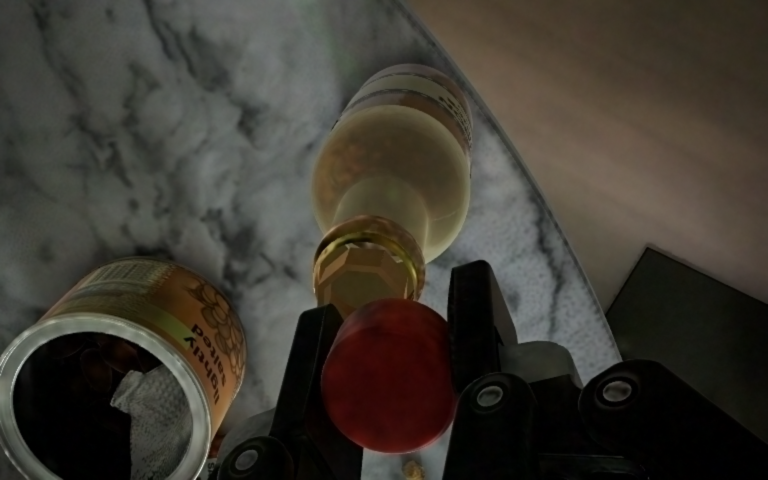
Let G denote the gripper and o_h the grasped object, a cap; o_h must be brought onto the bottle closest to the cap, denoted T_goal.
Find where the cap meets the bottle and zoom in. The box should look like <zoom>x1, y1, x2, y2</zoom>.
<zoom>250, 130, 600, 480</zoom>
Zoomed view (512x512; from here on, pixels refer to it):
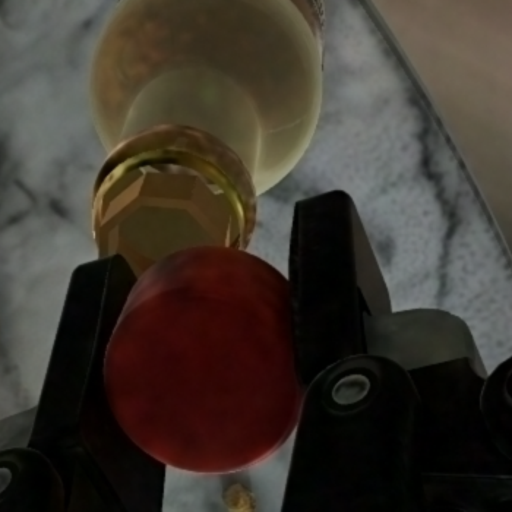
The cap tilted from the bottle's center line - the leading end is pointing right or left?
right
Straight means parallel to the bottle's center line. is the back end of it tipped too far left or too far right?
left
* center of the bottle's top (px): (161, 256)
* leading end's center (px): (216, 334)
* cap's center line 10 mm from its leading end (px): (207, 370)
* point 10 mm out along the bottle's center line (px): (152, 286)
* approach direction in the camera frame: [0.10, -0.33, 0.94]
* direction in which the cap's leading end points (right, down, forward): [0.12, -0.31, 0.94]
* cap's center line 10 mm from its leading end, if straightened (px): (209, 372)
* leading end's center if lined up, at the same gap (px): (139, 328)
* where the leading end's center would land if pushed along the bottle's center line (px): (229, 261)
